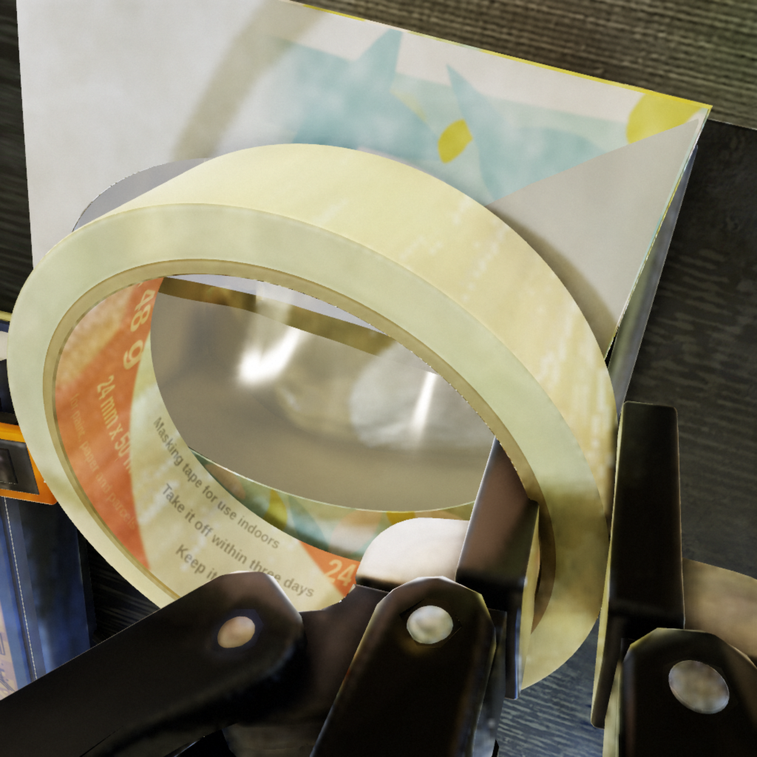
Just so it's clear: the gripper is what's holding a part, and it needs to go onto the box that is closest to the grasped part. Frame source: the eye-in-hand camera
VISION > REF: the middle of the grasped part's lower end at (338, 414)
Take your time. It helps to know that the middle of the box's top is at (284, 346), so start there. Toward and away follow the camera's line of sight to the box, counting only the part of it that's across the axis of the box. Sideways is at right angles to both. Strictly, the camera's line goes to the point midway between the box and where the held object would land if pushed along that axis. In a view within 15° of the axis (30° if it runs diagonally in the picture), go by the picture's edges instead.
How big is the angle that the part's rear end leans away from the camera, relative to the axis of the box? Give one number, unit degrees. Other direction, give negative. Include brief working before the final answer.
If it were straight, the part would be seen about 34° from end-on
It's seen about 45° from end-on
Its rear end leans 45 - 34 = 11° farther from the camera, so its leading end points closer to the camera
Answer: 11
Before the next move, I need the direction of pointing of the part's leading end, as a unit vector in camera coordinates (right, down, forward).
[0.34, -0.55, 0.77]
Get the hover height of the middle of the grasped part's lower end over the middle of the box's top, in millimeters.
10.2 mm
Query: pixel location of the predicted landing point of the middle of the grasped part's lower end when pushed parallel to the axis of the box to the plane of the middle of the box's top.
(354, 389)
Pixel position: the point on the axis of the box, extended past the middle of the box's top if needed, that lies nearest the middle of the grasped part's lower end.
(262, 368)
